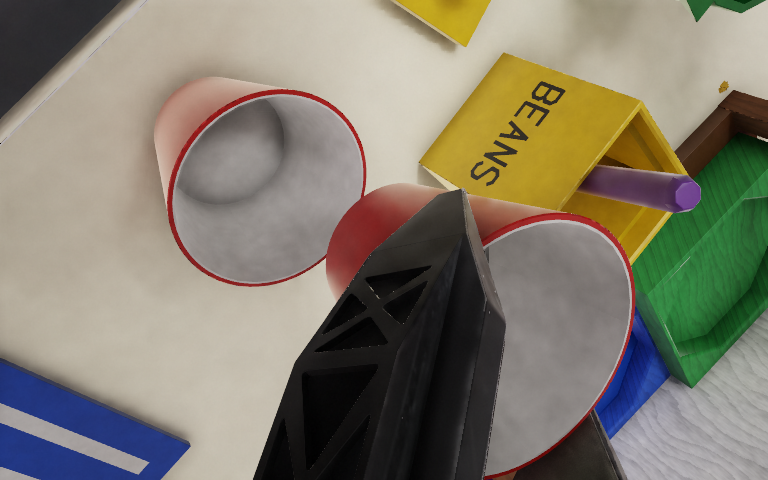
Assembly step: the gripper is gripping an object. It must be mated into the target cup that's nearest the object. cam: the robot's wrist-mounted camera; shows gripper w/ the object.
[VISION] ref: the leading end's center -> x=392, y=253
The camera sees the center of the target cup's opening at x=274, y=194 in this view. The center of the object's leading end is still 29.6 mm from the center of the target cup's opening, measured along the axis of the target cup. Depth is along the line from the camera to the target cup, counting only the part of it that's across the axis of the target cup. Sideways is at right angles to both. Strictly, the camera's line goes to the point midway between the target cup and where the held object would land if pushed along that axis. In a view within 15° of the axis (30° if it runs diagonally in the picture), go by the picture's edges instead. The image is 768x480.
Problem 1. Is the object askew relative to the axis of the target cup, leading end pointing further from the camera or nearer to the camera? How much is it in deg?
6° further

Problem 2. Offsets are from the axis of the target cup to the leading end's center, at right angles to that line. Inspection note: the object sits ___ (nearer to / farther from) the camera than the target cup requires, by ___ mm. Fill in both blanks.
Farther from, 16.8 mm

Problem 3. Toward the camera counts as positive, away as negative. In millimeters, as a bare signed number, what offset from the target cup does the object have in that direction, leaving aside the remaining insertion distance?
-16.8

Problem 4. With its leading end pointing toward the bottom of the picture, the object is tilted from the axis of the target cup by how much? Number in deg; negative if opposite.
1
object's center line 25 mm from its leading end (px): x=449, y=297
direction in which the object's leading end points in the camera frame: [-0.46, -0.35, 0.81]
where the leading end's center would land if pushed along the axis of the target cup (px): x=336, y=205
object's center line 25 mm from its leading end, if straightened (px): x=453, y=305
